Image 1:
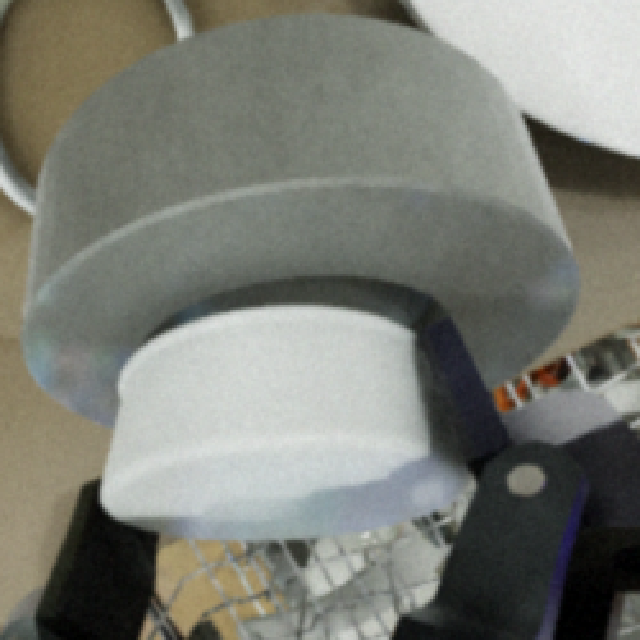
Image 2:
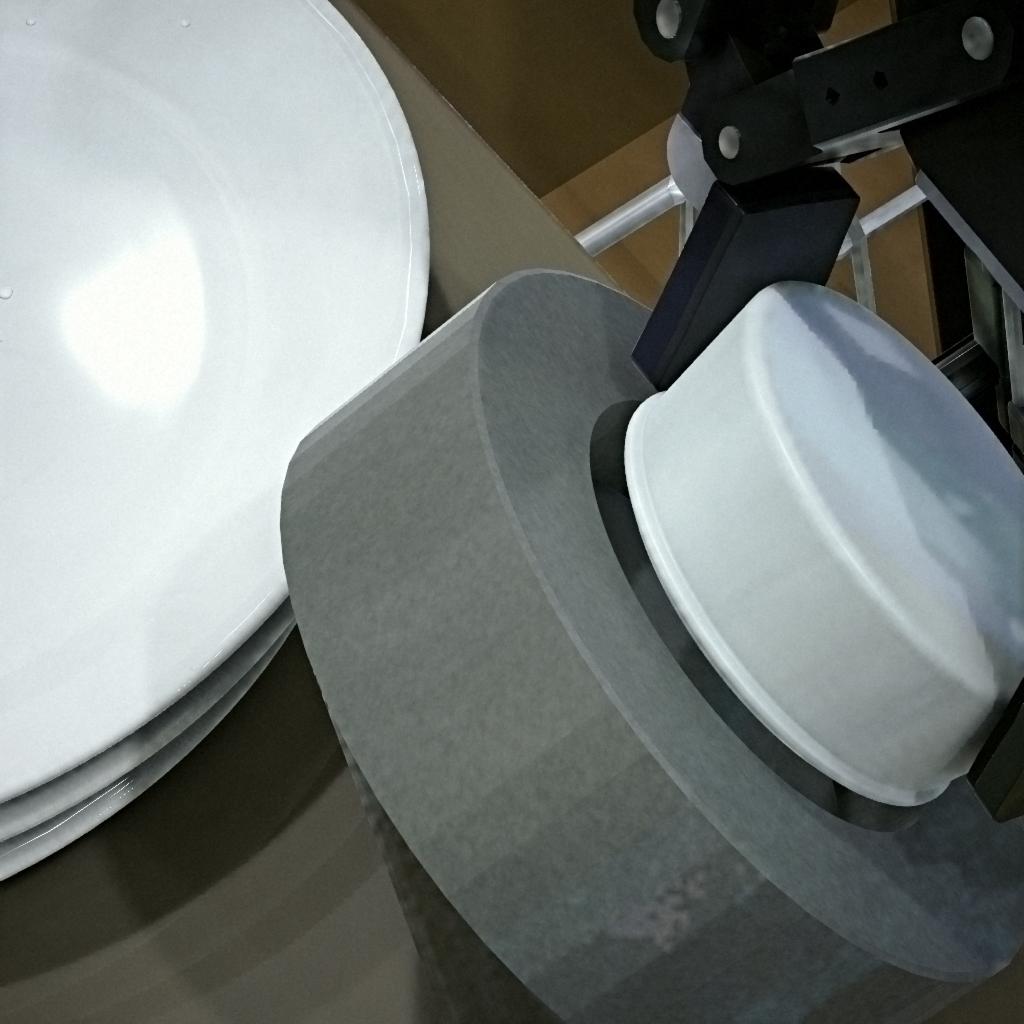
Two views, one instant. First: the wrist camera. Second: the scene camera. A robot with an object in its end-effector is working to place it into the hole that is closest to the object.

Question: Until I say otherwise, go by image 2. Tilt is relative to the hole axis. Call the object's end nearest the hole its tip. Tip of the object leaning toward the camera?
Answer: No
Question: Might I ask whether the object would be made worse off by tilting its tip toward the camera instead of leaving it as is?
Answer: No
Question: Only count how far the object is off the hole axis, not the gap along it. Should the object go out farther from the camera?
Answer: Yes
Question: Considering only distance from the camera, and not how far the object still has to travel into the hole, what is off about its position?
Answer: It is too close to the camera
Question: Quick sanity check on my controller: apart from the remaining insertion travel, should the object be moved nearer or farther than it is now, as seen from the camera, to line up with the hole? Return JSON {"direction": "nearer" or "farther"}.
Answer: {"direction": "farther"}
